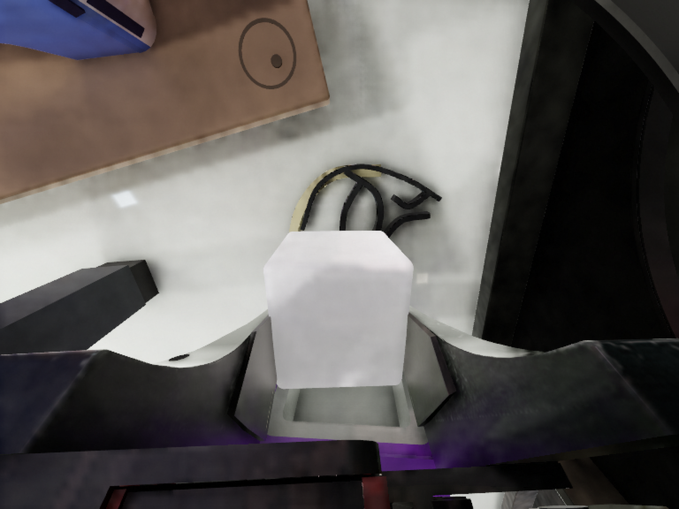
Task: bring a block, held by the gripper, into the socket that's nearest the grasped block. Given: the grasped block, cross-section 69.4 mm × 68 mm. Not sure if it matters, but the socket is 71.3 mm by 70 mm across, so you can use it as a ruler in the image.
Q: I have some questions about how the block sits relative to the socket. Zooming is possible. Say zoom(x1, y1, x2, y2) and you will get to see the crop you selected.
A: zoom(150, 189, 470, 509)
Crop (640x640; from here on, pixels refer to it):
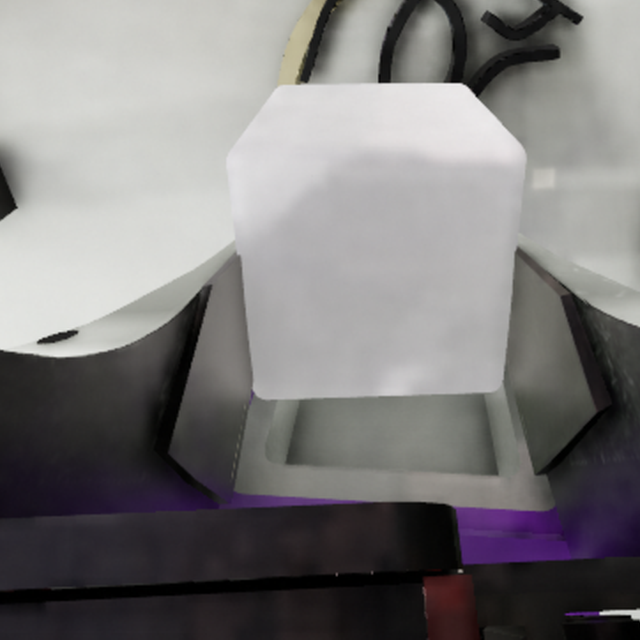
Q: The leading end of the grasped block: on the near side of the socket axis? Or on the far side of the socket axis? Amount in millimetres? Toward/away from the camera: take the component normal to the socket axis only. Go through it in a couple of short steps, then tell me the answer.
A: Leading end at (375, 316), socket at (393, 363)
Gap along the axis ≈ 14.5 mm
Pushed straight in, it lands at (375, 349)
Its miss has a component of 13.4 px to the far side
Scale that way ≈ 2.36 px/mm
Offset = 13.4 / 2.36 = 5.7 mm
Final answer: far side, 5.7 mm
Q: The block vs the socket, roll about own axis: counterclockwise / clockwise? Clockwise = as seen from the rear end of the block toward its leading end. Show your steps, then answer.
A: Across its leading end, its midline runs from (276, 319) to (473, 314)
Matched to the socket, that would run from (277, 313) to (475, 320)
So it's rolled about 5° counterclockwise
Final answer: counterclockwise
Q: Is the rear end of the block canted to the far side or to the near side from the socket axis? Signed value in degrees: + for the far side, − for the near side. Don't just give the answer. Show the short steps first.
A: If it were straight, the block would be seen about 47° from end-on
It's seen about 50° from end-on
Its rear end leans 50 - 47 = 3° to the far side, so its leading end points to the near side
Final answer: 3
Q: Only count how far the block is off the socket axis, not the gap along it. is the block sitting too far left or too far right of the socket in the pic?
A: too far left
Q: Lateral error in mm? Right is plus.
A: -6.3 mm
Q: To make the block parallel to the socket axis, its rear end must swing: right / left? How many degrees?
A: 0°
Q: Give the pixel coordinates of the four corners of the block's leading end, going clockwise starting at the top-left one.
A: (289, 262), (455, 258), (500, 396), (255, 404)
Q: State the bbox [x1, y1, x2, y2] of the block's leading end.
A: [255, 258, 500, 404]
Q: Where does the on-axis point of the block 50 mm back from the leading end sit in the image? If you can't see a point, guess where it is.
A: (374, 182)
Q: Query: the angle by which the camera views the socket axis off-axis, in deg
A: 42°
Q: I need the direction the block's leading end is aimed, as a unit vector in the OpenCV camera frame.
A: [0.00, 0.95, 0.32]
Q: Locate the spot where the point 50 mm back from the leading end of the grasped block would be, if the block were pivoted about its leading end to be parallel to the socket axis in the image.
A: (375, 186)
